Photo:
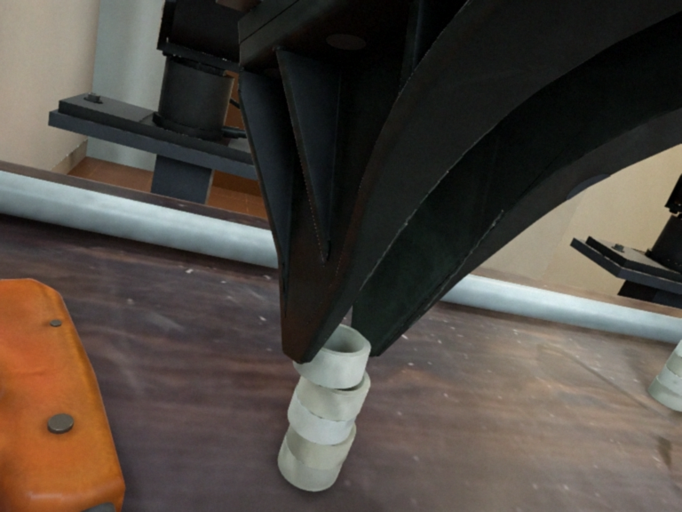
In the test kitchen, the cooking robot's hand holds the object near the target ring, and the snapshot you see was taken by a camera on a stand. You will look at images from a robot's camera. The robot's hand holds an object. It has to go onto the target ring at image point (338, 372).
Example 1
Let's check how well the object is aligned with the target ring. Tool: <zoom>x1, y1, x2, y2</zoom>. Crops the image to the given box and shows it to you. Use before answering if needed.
<zoom>230, 290, 390, 450</zoom>
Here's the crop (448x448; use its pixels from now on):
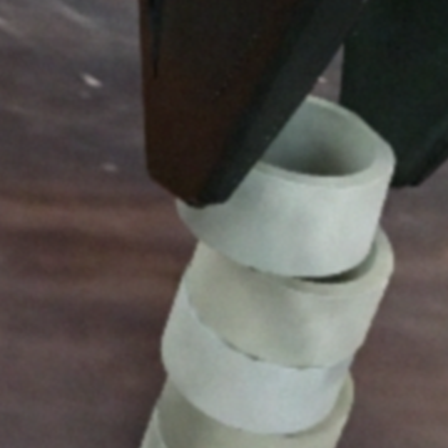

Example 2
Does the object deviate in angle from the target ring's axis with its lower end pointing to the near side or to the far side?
Near side

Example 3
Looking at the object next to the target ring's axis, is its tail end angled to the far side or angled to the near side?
Far side

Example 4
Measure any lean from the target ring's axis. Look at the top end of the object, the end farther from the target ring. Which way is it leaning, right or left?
Left

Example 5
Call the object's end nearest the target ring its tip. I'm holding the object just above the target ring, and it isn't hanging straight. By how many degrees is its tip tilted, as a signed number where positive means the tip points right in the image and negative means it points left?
4.4°

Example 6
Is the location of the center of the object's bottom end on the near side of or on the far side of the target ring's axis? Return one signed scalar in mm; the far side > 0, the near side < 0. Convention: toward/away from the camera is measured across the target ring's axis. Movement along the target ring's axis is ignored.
-5.3

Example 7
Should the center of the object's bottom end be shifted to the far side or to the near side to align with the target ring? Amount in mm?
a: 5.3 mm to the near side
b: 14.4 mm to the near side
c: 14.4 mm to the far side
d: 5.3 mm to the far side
d

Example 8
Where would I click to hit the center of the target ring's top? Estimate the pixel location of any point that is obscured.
(303, 230)

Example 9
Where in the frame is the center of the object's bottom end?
(273, 220)

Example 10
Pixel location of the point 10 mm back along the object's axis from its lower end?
(295, 136)

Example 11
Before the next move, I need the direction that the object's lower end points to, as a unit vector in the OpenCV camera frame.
[-0.24, 0.93, 0.28]

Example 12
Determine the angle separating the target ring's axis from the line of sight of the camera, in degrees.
56.5

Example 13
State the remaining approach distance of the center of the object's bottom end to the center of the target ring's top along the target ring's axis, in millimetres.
3.4 mm

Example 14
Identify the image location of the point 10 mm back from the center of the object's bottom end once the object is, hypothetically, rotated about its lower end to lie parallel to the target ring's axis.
(301, 142)

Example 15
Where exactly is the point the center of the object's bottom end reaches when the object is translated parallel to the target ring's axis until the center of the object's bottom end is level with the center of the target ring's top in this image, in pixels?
(264, 245)
